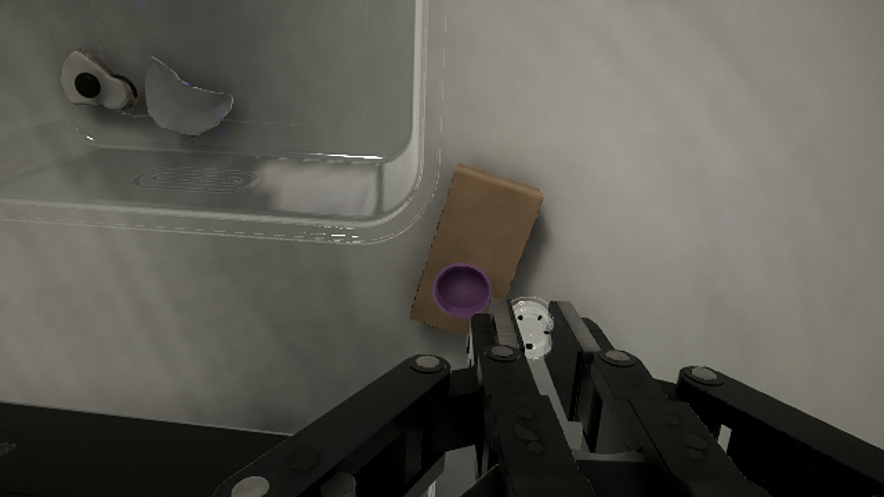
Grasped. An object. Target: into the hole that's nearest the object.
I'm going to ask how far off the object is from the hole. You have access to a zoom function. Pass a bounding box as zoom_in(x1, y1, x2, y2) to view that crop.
zoom_in(380, 150, 690, 460)
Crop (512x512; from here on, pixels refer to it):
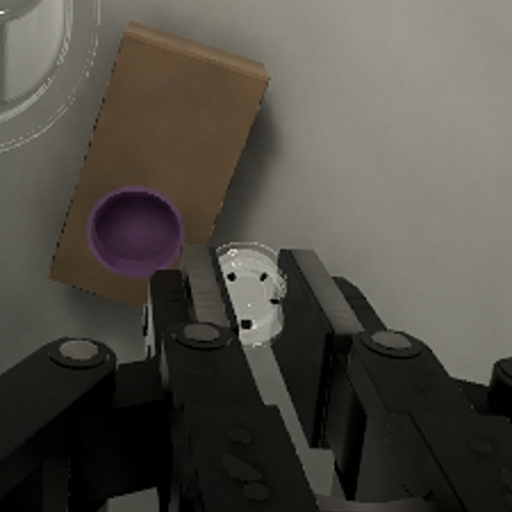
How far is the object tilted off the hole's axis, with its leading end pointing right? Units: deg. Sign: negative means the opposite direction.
0
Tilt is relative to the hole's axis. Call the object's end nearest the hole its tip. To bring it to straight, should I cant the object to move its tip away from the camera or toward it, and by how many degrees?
Tip toward the camera, 7°
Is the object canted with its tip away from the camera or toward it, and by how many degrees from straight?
Tip away from the camera, 7°
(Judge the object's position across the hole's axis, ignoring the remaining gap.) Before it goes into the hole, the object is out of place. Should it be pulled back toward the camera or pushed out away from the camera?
Pulled back
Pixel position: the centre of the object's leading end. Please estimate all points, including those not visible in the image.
(243, 285)
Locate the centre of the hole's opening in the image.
(135, 232)
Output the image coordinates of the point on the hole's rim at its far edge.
(136, 273)
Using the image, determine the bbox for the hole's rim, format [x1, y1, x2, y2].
[91, 190, 179, 273]
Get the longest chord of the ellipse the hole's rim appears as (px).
89
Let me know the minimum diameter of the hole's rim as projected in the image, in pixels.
82
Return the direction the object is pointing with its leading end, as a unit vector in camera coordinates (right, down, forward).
[0.09, -0.19, 0.98]
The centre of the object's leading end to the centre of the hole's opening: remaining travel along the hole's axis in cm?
2.45 cm
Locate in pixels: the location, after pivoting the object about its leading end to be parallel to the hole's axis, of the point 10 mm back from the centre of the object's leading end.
(247, 307)
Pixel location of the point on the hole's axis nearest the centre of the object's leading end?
(128, 277)
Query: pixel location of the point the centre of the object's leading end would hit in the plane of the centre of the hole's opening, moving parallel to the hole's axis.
(236, 239)
